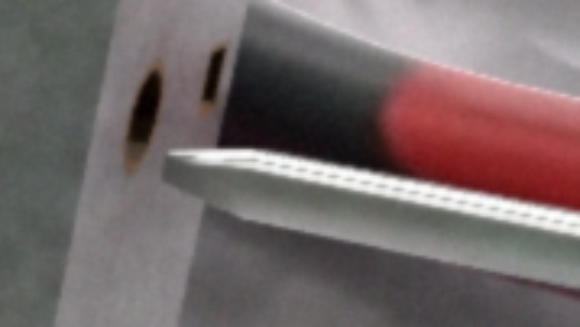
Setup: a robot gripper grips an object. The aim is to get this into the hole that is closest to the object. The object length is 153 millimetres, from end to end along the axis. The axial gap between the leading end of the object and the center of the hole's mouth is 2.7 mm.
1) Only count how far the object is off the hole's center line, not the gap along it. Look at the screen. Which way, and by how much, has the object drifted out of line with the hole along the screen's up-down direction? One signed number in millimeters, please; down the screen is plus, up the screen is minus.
+3.0 mm
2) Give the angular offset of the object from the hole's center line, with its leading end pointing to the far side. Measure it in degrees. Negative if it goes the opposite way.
3.1
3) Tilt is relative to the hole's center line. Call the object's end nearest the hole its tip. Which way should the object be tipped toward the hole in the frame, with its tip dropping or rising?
rising
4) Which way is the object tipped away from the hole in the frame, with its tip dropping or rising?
dropping
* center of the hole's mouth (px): (144, 117)
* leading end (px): (167, 166)
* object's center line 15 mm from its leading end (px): (376, 209)
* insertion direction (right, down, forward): [-0.92, -0.25, 0.30]
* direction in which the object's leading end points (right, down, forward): [-0.92, -0.19, 0.35]
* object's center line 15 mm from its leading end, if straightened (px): (374, 222)
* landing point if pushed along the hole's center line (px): (132, 157)
